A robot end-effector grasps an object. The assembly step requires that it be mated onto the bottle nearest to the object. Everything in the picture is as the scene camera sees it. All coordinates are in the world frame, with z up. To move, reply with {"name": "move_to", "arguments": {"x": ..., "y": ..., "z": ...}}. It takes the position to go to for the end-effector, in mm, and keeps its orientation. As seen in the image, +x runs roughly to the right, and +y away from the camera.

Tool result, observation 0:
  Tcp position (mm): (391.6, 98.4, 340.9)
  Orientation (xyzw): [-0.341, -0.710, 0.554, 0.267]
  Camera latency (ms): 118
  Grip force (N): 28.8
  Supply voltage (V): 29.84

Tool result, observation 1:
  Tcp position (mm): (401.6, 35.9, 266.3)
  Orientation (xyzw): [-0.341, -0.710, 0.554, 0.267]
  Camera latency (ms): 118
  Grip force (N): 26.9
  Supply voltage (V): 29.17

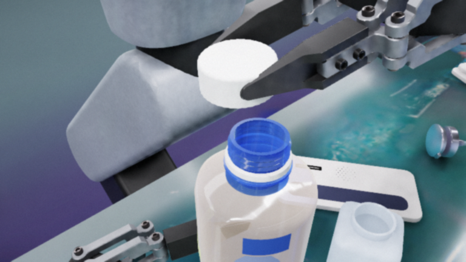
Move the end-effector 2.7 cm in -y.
{"name": "move_to", "arguments": {"x": 401.6, "y": 8.9, "z": 266.3}}
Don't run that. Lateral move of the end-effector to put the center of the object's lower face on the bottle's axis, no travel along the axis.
{"name": "move_to", "arguments": {"x": 413.8, "y": 30.5, "z": 266.3}}
